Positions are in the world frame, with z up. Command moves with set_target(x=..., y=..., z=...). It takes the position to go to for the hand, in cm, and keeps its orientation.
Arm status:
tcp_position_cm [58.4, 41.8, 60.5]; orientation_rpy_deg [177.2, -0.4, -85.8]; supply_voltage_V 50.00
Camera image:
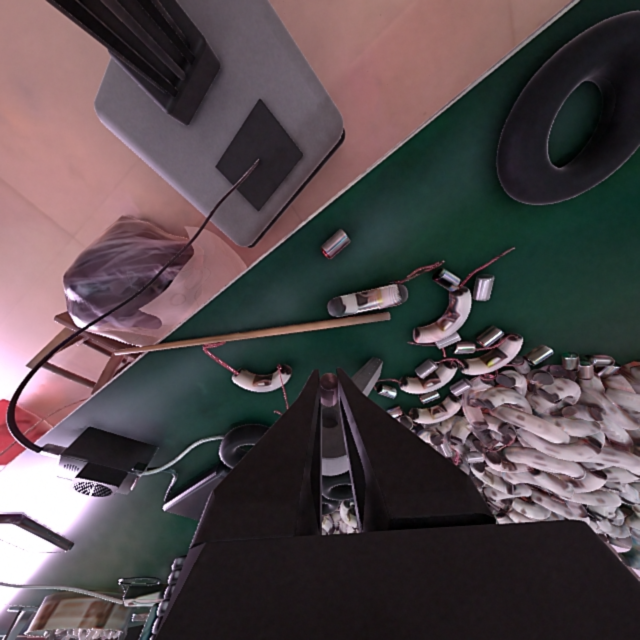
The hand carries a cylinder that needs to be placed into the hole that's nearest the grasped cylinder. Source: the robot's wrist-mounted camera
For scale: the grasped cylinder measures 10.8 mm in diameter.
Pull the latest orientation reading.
[177.2, -0.4, -85.8]

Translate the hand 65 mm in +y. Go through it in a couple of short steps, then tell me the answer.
Now at [58.4, 41.8, 60.5]
Move by [0.0, 6.5, 0.0]
x: 58.4 + 0.0 = 58.4
y: 41.8 + 6.5 = 48.3
z: 60.5 + 0.0 = 60.5
Final answer: set_target(x=58.4, y=48.3, z=60.5)
